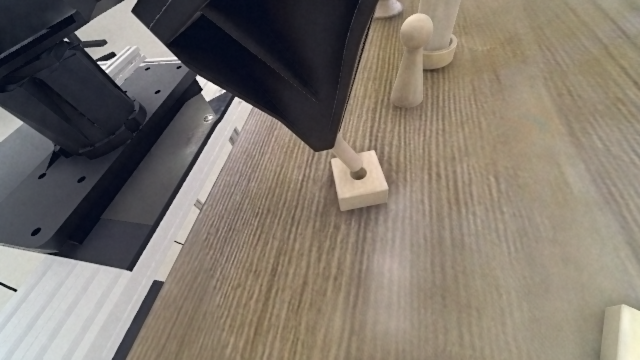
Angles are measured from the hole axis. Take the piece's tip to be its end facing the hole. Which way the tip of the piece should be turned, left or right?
It should be turned to the left.
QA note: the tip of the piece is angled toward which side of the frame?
Right
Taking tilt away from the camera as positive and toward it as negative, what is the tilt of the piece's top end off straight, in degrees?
+11°
